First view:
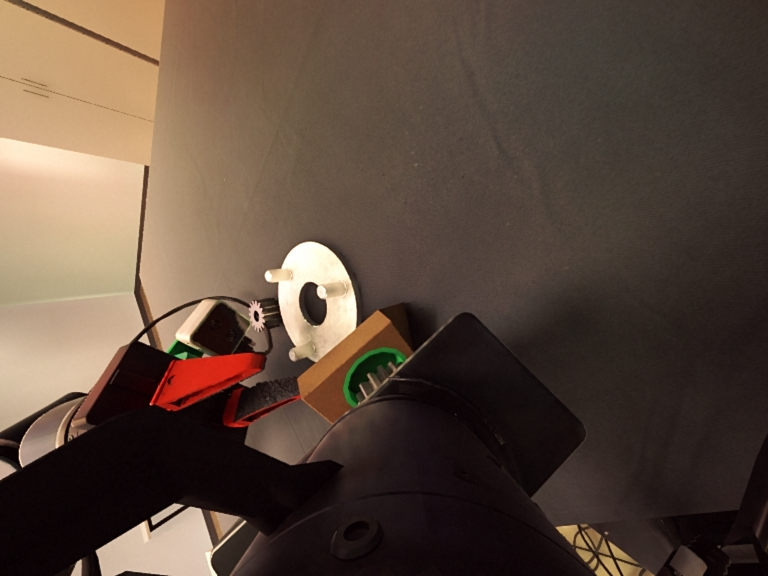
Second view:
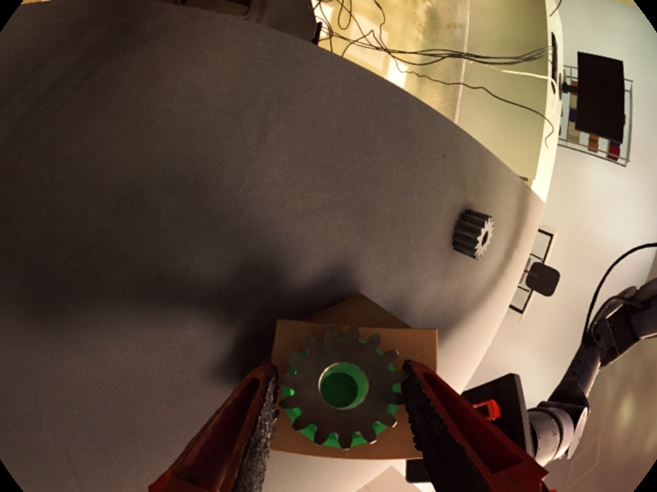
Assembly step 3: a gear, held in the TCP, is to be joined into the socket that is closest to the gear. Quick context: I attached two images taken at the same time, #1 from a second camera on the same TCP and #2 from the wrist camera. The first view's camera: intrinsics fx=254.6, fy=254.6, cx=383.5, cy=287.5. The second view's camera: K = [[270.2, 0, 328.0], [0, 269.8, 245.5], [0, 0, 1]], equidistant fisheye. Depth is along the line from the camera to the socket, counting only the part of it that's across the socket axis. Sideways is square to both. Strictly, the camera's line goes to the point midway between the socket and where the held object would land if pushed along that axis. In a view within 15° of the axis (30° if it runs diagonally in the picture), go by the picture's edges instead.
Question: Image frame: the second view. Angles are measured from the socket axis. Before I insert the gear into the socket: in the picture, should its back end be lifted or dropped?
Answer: Dropped

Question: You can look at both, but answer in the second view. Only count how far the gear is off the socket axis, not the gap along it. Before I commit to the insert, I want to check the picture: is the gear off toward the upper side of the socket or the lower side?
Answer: It's off toward the upper side in the picture.

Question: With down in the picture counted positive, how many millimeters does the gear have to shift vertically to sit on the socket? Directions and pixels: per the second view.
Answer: 2.0 mm

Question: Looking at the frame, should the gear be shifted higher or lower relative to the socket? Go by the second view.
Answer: Lower

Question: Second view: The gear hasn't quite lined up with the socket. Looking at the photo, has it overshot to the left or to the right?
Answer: It has overshot to the left.

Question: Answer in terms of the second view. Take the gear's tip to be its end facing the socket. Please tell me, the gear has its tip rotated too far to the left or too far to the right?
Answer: Too far to the left.

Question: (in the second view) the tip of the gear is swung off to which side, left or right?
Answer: left

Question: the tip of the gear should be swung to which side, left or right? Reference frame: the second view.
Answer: right
